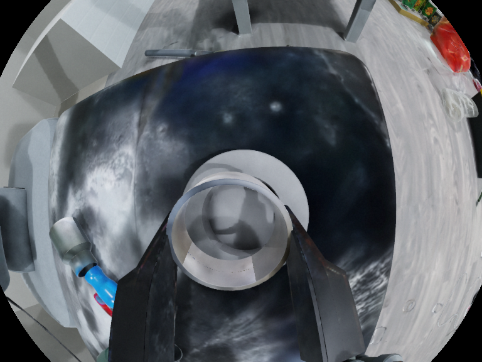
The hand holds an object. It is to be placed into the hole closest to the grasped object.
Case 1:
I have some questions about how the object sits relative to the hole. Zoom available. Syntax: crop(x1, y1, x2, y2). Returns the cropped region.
crop(120, 170, 310, 360)
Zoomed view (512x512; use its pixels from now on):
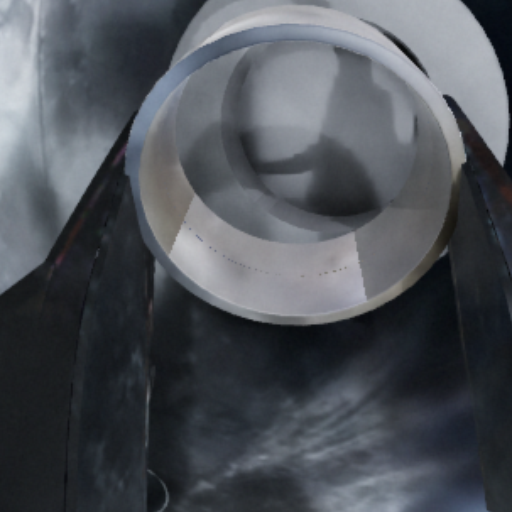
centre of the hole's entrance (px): (326, 126)
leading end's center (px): (296, 141)
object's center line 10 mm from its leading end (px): (295, 167)
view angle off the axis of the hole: 10.6 degrees
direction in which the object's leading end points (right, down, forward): [-0.05, -0.16, 0.99]
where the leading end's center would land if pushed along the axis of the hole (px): (318, 125)
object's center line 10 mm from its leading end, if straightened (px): (282, 151)
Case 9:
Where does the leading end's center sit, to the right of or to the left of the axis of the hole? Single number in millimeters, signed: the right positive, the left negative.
-1.8
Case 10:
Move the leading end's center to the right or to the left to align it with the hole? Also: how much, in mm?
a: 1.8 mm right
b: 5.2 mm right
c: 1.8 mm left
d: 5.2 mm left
a
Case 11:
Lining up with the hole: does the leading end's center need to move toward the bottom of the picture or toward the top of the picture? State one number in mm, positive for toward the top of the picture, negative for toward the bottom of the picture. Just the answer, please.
-0.1
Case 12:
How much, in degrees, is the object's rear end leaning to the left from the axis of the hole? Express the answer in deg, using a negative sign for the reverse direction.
-10.7
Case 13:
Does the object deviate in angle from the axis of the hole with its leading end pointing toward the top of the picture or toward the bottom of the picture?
up
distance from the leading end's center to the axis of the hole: 1.8 mm
